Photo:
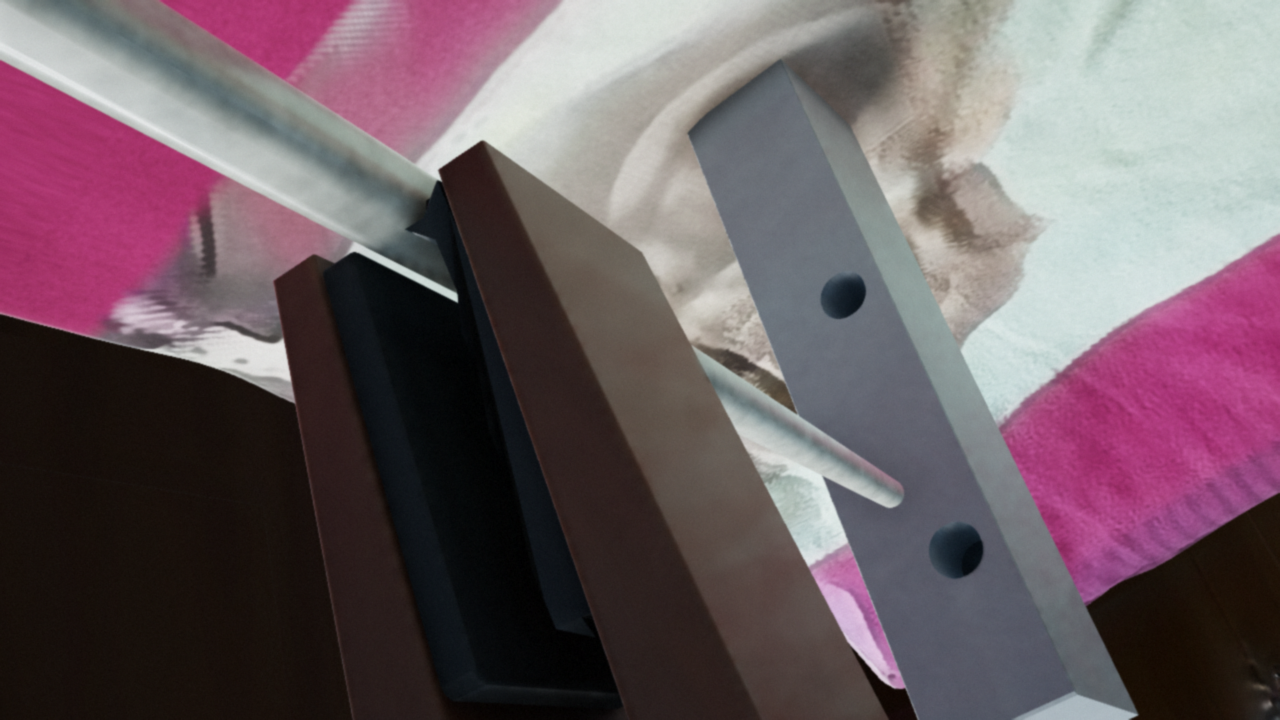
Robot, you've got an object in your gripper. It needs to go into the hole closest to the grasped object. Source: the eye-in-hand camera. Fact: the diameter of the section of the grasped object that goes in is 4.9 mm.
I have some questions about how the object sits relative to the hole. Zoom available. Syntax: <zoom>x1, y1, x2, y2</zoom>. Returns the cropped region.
<zoom>770, 370, 1040, 640</zoom>
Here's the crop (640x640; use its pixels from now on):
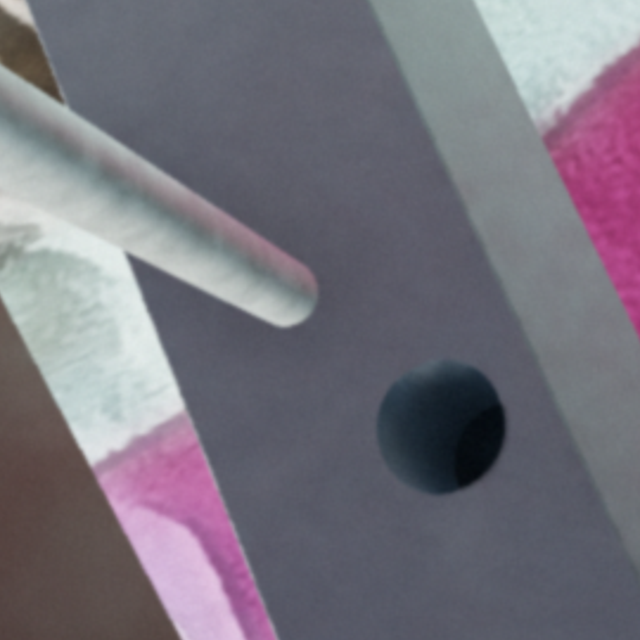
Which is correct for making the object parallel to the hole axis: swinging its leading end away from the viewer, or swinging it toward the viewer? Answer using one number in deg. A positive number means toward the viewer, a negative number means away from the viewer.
+10
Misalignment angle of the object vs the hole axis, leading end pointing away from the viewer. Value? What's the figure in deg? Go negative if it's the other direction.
+10
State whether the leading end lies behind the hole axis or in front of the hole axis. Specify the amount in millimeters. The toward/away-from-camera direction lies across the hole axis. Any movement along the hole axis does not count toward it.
0.7 mm in front
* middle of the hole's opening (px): (440, 426)
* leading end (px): (289, 295)
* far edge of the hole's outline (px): (383, 398)
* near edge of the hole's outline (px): (498, 455)
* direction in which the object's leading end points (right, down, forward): [0.45, 0.25, 0.85]
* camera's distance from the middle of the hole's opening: 25.1 cm
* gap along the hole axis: 31.8 mm
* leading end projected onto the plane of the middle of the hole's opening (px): (468, 387)
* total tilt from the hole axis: 10 degrees
